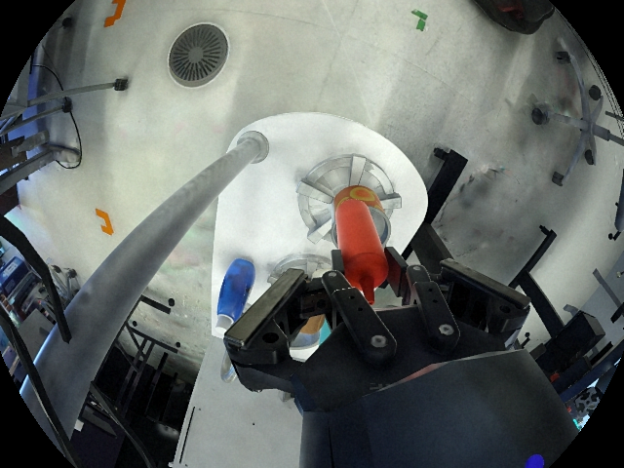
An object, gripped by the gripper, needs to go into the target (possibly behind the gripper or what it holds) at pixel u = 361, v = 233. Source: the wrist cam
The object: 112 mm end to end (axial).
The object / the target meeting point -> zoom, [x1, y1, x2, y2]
[240, 120, 450, 330]
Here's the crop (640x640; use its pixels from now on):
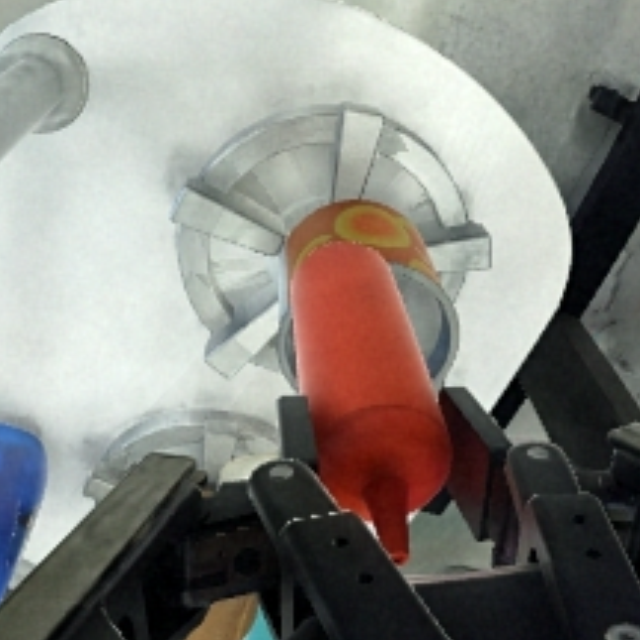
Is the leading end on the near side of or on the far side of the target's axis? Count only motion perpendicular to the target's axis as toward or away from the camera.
near side
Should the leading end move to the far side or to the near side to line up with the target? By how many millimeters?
far side, 27 mm
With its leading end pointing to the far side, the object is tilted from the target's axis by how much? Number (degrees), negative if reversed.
0
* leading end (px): (341, 286)
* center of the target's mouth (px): (369, 345)
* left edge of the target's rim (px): (288, 363)
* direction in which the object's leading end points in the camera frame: [0.04, -0.56, 0.83]
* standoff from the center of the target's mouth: 3 mm
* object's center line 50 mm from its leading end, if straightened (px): (360, 376)
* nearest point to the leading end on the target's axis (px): (370, 349)
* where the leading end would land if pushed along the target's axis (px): (341, 283)
